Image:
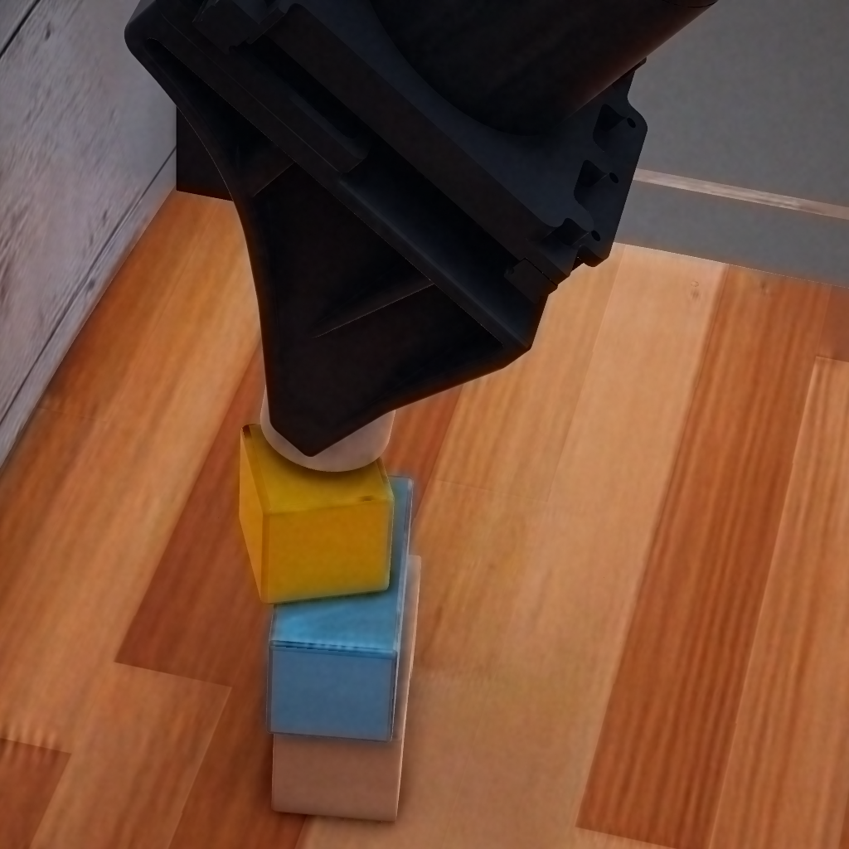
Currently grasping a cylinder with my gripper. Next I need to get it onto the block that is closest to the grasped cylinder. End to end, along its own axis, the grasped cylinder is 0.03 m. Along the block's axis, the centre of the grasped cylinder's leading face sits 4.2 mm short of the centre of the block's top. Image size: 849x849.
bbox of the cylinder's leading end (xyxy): [259, 383, 389, 474]
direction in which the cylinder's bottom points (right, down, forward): [-0.17, 0.73, 0.67]
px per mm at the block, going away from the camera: 3.0
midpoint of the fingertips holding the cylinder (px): (305, 397)
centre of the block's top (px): (316, 459)
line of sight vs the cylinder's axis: 47.8 deg
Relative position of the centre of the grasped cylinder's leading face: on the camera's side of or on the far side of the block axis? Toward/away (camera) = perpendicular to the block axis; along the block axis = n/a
far side
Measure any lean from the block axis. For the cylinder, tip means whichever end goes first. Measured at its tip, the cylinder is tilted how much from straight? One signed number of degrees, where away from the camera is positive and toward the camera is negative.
+1.5°
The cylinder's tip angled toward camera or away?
away
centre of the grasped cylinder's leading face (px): (324, 428)
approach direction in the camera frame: [-0.05, 0.75, 0.65]
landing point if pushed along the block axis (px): (324, 442)
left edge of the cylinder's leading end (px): (259, 420)
